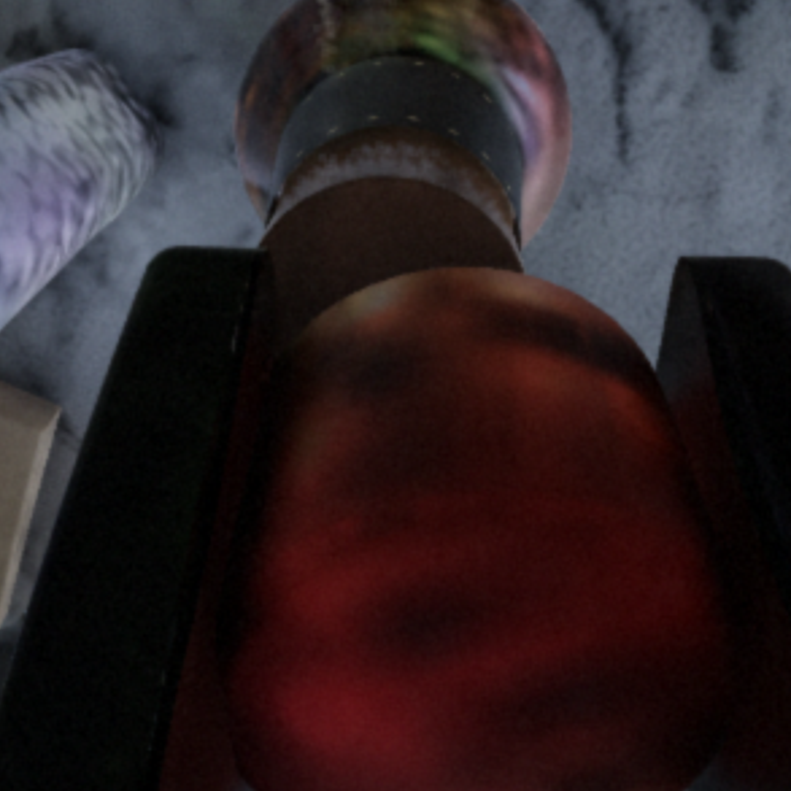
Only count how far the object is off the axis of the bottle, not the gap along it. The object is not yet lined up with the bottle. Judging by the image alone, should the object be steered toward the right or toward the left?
Toward the left

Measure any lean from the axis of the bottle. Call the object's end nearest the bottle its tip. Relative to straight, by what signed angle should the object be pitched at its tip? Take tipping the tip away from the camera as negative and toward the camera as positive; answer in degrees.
-6°

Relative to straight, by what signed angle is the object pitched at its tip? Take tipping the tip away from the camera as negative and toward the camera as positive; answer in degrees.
+6°

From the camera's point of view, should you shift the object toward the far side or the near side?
The near side
